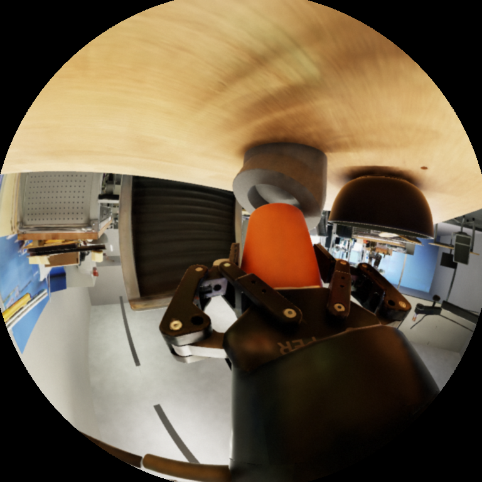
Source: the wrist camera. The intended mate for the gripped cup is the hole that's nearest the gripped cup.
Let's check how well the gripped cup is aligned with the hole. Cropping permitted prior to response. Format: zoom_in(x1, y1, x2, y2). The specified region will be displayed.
zoom_in(220, 160, 380, 320)
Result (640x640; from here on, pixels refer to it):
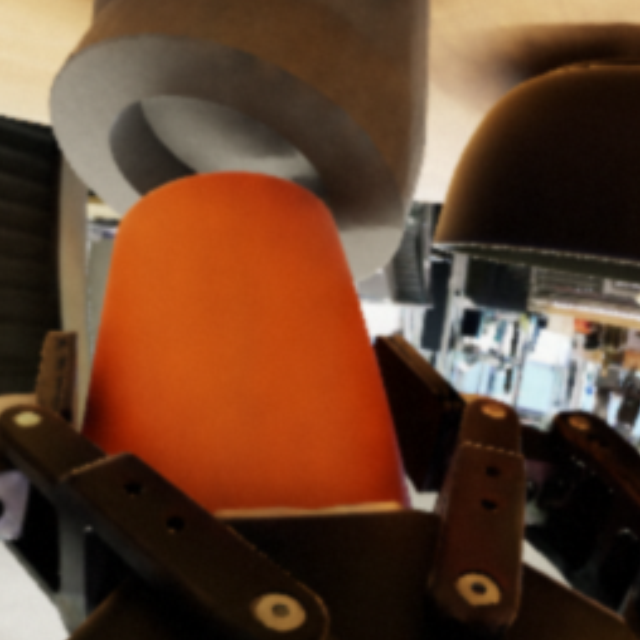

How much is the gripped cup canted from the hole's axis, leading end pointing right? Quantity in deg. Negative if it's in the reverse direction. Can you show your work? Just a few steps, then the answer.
Leading end at (224, 229)
50 mm back along its center line: (235, 415)
If it were straight, that would be at (142, 398)
The difference has a component of 89.1 px right
At about 4.29 px/mm, that's 89.1 / 4.29 = 20.8 mm
Its tail end leans asin(20.8 / 50) = 25° that way, so its leading end points left
Final answer: -25

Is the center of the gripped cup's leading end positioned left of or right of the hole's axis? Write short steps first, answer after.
Leading end at (224, 229), hole at (216, 182)
Gap along the axis ≈ 14.4 mm
Pushed straight in, it lands at (244, 187)
Its miss has a component of 27.5 px right
Scale that way ≈ 3.69 px/mm
Offset = 27.5 / 3.69 = 7.5 mm
Final answer: Right

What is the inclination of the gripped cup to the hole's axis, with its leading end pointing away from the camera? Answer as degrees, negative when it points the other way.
7

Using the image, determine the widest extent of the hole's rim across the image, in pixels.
240

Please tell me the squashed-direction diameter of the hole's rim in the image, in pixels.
128

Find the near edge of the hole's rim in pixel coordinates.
(246, 114)

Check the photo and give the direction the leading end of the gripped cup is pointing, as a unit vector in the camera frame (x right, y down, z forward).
[0.04, -0.91, 0.41]

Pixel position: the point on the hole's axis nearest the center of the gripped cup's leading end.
(196, 223)
